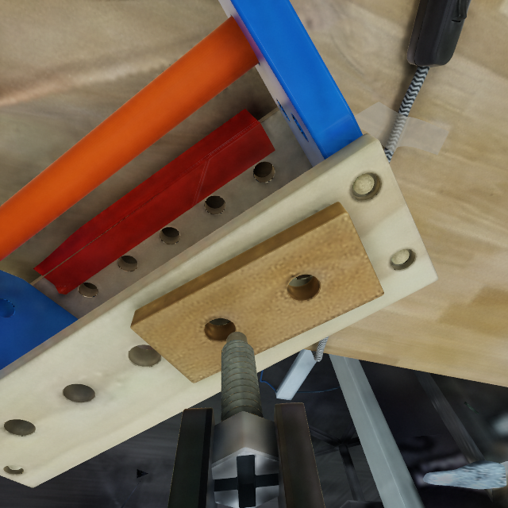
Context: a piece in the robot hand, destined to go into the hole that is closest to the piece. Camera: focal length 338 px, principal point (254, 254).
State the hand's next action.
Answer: Tilt the piece's rear end 11° farther from the camera, pivoting on its leading end. Shift the piece 6 mm left and 6 mm farther from the camera. Then slide it straight in.
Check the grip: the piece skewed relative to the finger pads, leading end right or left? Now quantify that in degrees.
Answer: 2° left
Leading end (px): (236, 339)
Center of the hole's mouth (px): (220, 330)
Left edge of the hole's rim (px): (204, 331)
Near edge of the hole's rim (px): (219, 318)
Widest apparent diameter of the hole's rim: 31 px
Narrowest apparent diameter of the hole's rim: 23 px
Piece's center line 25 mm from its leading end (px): (240, 391)
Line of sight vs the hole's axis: 45°
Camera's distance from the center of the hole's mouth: 13.5 cm
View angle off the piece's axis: 36°
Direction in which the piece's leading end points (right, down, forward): [-0.09, -0.36, 0.93]
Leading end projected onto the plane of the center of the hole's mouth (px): (235, 318)
